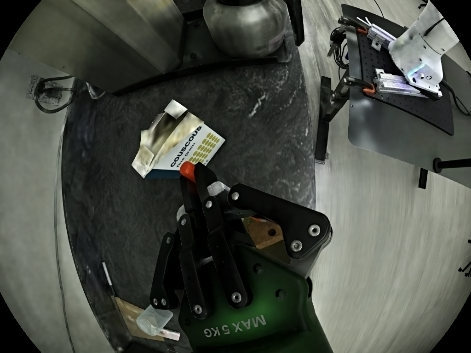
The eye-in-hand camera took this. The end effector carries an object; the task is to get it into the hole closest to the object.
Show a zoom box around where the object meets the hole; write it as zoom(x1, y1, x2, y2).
zoom(220, 190, 320, 290)
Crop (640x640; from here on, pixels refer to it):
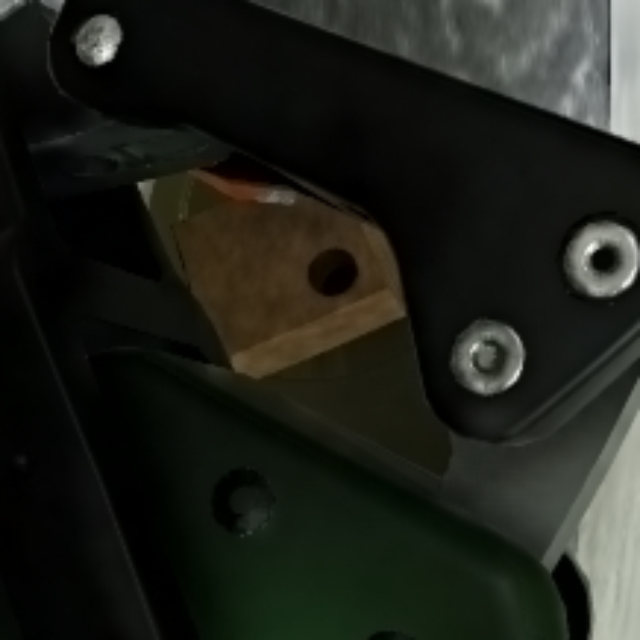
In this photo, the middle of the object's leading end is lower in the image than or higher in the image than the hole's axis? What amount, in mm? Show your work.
Leading end at (295, 202), hole at (332, 271)
Gap along the axis ≈ 28.6 mm
Pushed straight in, it lands at (330, 249)
Its miss has a component of 22.4 px up in the image
Scale that way ≈ 3.89 px/mm
Offset = 22.4 / 3.89 = 5.8 mm
Final answer: higher, 5.8 mm
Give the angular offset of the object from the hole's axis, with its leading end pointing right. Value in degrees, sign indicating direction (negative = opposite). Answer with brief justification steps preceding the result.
Leading end at (295, 202)
10 mm back along its center line: (275, 189)
If it were straight, that would be at (282, 183)
The difference has a component of 7.2 px left
At about 4.7 px/mm, that's 7.2 / 4.7 = 1.5 mm
Its rear end leans asin(1.5 / 10) = 9° that way, so its leading end points right
Final answer: 9
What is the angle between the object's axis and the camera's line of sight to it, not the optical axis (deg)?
30°
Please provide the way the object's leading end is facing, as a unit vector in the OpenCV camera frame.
[0.55, 0.46, 0.69]
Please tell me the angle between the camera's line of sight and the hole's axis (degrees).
25°
